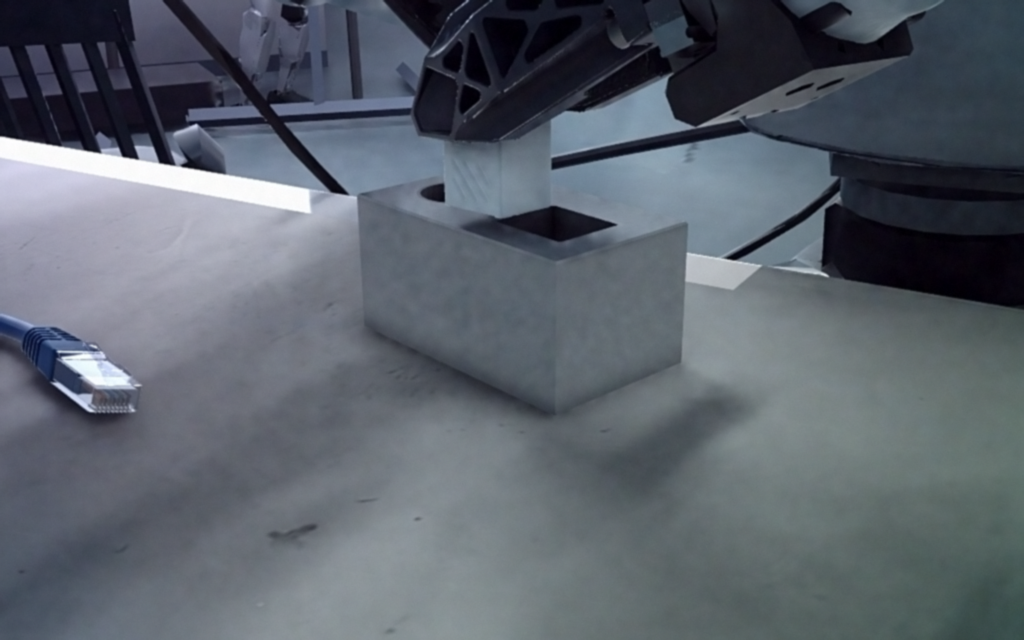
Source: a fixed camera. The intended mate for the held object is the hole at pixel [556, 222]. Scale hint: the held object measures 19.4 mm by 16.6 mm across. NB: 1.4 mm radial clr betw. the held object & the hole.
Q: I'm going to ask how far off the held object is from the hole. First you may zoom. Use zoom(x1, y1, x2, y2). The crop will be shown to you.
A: zoom(320, 0, 690, 370)
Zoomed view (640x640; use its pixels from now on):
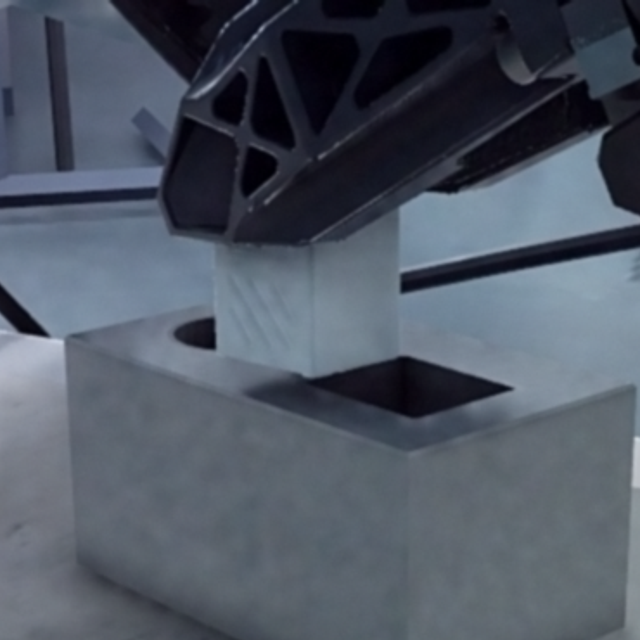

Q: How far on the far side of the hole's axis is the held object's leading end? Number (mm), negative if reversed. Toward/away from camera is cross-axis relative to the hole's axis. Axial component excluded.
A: -1

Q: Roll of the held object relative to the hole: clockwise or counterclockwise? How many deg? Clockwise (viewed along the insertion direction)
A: 2° counterclockwise

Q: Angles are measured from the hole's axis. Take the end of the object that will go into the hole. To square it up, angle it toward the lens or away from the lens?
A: Away from the lens

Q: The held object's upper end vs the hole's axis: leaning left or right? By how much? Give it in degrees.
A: 0°

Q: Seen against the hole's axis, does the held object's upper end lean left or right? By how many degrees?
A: 0°
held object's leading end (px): (308,357)
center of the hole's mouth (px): (409,385)
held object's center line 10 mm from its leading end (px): (306,283)
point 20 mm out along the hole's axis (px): (410,240)
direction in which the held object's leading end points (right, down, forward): [0.02, 0.95, 0.31]
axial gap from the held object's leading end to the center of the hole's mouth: 4 mm
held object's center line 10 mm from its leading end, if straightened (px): (307,284)
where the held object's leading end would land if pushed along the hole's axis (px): (308,387)
